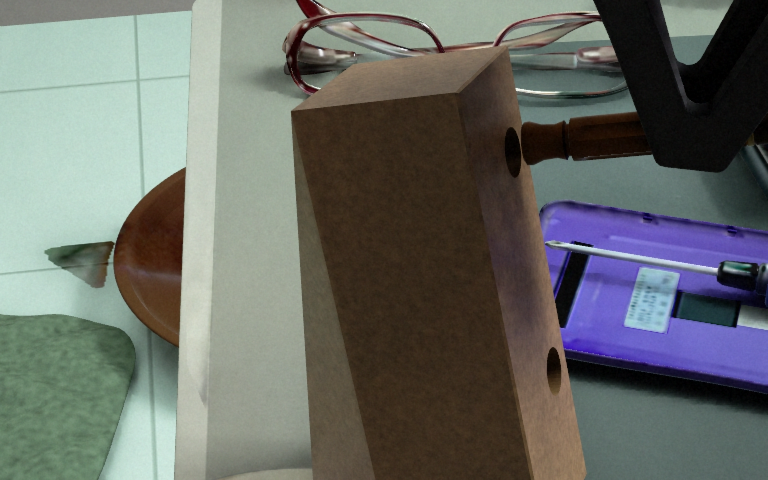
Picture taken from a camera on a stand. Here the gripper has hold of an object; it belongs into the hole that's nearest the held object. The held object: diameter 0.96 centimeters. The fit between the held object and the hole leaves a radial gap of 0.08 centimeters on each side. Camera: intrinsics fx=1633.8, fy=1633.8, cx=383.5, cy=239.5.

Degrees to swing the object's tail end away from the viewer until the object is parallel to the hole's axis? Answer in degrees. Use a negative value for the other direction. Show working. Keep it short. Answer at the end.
Leading end at [524, 143]
20 mm back along its center line: [616, 135]
If it were straight, that would be at [614, 135]
The difference has a component of 3.0 px away from the viewer
At about 1.2 px/mm, that's 3.0 / 1.2 = 2.5 mm
Its tail end leans asin(2.5 / 20) = 7° that way, so its leading end points toward the viewer
Final answer: -7
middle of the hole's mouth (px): [513, 152]
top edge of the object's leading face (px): [522, 121]
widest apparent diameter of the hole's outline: 51 px
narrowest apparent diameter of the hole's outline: 16 px
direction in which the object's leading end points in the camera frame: [-0.96, 0.07, 0.27]
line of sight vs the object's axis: 80°
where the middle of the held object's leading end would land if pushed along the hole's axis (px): [512, 145]
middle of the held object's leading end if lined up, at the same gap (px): [525, 151]
